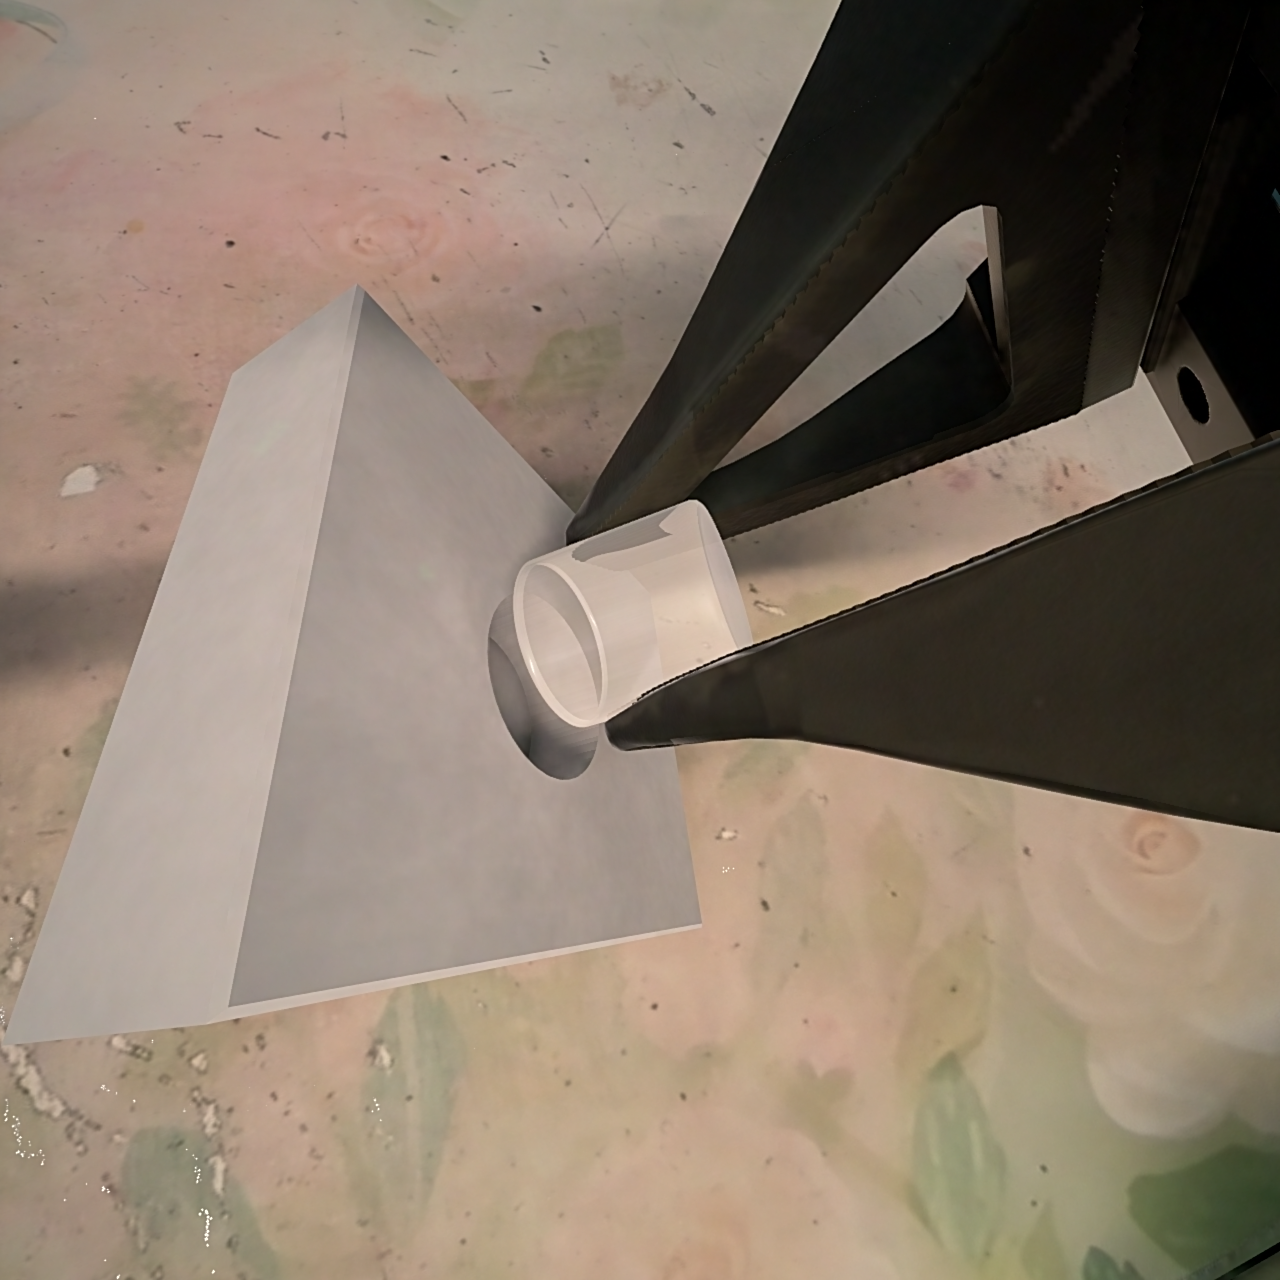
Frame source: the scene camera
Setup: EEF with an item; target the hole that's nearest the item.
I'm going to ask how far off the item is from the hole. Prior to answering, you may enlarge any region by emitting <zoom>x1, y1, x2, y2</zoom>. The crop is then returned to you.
<zoom>360, 370, 820, 830</zoom>
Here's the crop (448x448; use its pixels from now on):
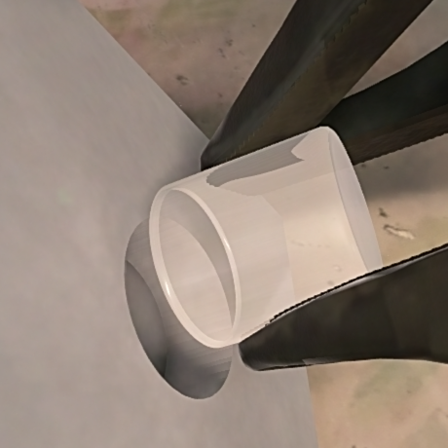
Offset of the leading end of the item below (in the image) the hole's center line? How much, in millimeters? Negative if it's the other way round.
-5.1
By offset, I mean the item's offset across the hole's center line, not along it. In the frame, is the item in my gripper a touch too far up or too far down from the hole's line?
up
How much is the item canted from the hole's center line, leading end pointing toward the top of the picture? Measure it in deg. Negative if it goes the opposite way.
1
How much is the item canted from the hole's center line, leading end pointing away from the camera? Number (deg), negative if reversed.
-2
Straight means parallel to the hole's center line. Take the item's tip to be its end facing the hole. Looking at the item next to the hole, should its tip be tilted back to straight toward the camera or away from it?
Its tip should be tilted back away from the camera.
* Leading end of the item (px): (198,265)
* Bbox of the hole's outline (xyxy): [124, 216, 232, 398]
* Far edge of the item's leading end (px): (229,257)
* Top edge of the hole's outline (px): (155,216)
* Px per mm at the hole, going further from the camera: 3.3
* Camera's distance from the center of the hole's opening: 8.2 cm
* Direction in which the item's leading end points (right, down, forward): [-0.91, 0.29, 0.30]
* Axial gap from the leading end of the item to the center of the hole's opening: 3.7 mm
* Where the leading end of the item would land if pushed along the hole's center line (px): (178,272)
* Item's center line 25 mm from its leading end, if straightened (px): (354,209)
